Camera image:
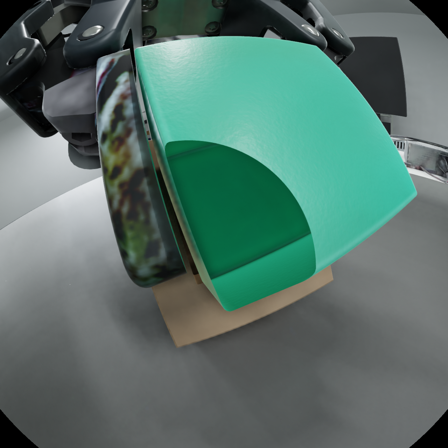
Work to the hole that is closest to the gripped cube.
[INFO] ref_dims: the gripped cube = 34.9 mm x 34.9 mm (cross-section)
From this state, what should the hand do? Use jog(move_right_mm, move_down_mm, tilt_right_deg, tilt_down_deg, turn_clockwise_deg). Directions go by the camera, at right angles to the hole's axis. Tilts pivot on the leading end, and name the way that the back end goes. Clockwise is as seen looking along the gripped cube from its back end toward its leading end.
jog(0.6, 2.0, 2, 6, 4)
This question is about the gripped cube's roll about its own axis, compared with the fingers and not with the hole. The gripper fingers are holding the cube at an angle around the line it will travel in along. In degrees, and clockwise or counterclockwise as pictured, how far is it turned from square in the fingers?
2 degrees, counterclockwise
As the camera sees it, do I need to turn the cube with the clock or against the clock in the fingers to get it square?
with
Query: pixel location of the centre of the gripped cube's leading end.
[238, 195]
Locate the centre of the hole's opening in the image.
[237, 206]
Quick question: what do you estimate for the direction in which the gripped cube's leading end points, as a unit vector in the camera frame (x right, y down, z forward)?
[-0.17, 0.21, 0.96]
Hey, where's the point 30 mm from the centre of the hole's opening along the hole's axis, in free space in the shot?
[288, 171]
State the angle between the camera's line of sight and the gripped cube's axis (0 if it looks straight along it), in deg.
24 degrees
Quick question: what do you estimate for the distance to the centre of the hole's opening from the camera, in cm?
5.8 cm
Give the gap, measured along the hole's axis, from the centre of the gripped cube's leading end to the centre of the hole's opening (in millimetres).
4.3 mm
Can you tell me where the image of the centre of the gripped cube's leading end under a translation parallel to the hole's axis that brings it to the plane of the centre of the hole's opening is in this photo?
[234, 199]
